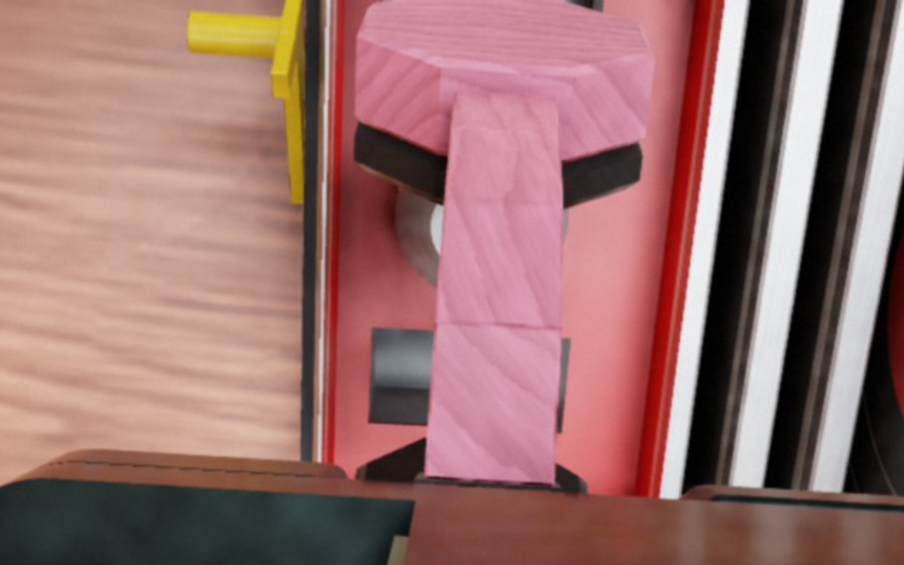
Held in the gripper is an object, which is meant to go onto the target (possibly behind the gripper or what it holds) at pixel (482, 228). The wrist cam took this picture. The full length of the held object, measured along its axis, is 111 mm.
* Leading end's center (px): (485, 285)
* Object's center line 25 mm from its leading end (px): (483, 347)
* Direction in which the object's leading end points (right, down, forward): [-0.01, -0.46, 0.89]
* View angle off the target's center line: 17°
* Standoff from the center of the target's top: 36.7 mm
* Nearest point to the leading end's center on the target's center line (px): (483, 285)
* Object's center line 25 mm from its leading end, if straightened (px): (486, 335)
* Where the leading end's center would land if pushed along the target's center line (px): (483, 227)

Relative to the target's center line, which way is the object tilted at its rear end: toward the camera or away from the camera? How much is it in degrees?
5° away

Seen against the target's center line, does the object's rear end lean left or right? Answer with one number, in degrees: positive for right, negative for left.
-1

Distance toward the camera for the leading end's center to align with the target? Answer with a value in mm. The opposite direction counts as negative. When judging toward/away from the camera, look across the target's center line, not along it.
-0.1
